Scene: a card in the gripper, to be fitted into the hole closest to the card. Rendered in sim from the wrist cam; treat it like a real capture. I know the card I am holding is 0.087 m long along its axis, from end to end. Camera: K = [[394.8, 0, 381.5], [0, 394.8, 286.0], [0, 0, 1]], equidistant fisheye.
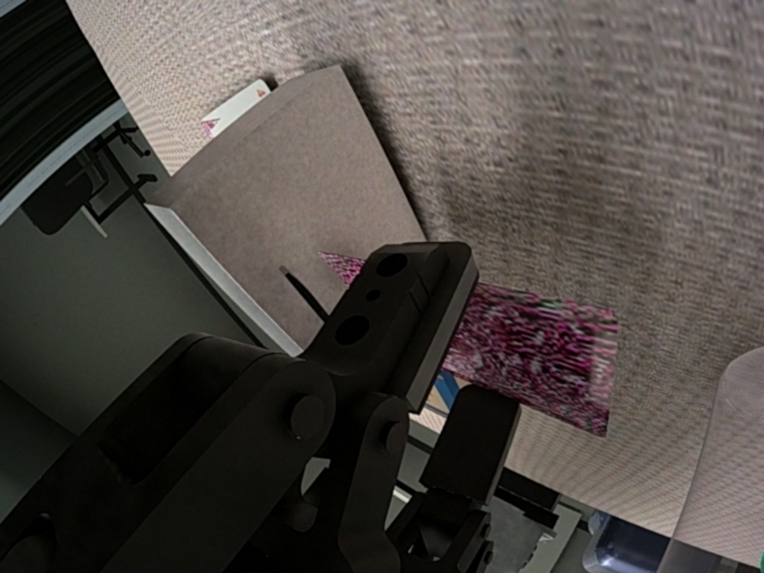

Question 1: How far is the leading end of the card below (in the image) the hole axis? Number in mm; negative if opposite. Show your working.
Leading end at (360, 305), hole at (331, 324)
Gap along the axis ≈ 10.8 mm
Pushed straight in, it lands at (340, 298)
Its miss has a component of 27.4 px toward the top of the picture
Scale that way ≈ 2.71 px/mm
Offset = 27.4 / 2.71 = 10.1 mm
So: -10.1
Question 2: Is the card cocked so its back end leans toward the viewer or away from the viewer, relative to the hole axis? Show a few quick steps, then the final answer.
If it were straight, the card would be seen about 48° from end-on
It's seen about 44° from end-on
Its back end leans 48 - 44 = 4° toward the viewer, so its leading end points away from the viewer
So: Toward
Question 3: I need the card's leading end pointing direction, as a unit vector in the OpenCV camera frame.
[-0.69, -0.20, 0.70]
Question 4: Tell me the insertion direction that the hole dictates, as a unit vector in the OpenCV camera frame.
[-0.73, -0.22, 0.65]
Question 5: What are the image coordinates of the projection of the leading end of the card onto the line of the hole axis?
(351, 333)
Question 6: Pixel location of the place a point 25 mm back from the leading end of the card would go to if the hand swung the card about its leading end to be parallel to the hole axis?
(416, 326)
